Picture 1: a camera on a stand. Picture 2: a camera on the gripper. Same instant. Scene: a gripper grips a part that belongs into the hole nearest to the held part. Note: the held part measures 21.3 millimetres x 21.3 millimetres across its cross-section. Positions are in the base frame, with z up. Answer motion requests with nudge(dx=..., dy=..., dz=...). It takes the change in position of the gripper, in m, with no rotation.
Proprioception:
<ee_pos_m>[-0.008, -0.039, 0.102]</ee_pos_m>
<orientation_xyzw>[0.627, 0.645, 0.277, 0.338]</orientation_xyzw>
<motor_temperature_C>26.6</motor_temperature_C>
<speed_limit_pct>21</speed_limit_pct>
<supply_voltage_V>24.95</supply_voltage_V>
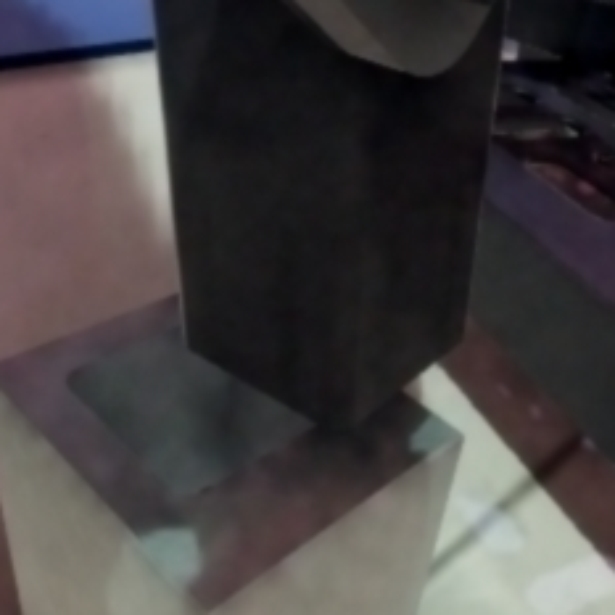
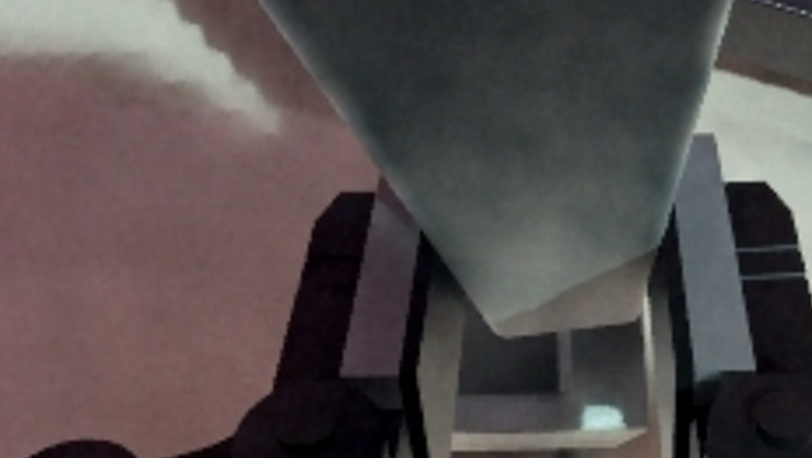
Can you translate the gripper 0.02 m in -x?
nudge(dx=-0.020, dy=0.000, dz=0.000)
